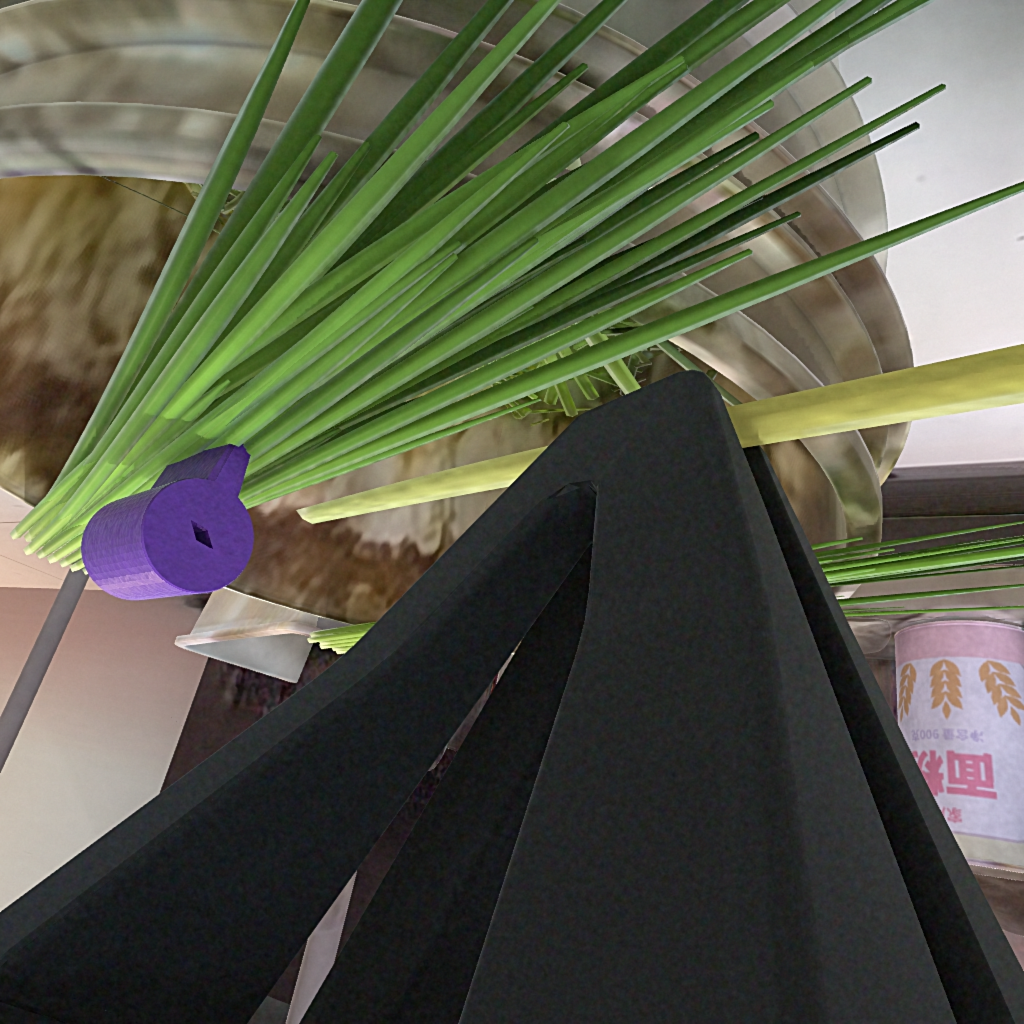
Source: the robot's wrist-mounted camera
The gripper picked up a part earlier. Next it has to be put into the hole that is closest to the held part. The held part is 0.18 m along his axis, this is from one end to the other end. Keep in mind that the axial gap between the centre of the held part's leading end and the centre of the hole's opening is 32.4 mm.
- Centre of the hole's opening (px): [201, 534]
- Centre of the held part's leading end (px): [302, 517]
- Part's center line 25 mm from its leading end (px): [364, 505]
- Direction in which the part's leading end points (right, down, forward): [-0.63, 0.08, 0.77]
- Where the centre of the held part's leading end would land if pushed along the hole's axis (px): [215, 535]
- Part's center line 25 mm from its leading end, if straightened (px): [389, 499]
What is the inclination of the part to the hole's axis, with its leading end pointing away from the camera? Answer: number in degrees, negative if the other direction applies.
+11
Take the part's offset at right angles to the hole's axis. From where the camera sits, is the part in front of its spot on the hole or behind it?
behind
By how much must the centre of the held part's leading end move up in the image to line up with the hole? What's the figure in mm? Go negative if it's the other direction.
+0.8
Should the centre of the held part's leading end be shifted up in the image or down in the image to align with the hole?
Up
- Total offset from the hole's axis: 3.1 mm
